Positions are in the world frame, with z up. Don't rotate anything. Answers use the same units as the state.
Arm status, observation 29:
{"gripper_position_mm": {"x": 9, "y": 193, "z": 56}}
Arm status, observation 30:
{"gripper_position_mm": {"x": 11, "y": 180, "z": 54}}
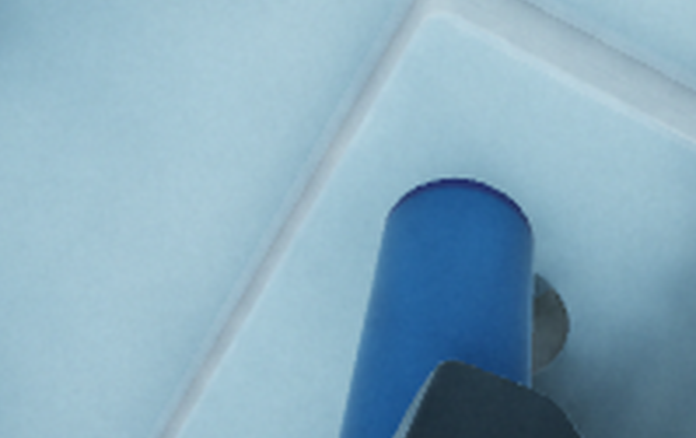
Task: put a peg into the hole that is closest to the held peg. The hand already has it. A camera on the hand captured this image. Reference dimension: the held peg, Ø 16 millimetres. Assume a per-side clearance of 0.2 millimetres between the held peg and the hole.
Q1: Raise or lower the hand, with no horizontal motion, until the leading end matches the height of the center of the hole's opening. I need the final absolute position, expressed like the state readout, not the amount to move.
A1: {"x": 11, "y": 180, "z": 53}

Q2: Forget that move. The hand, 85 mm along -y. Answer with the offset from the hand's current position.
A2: {"x": 0, "y": -85, "z": 0}

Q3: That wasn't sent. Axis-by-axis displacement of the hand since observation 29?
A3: {"x": 2, "y": -13, "z": -2}
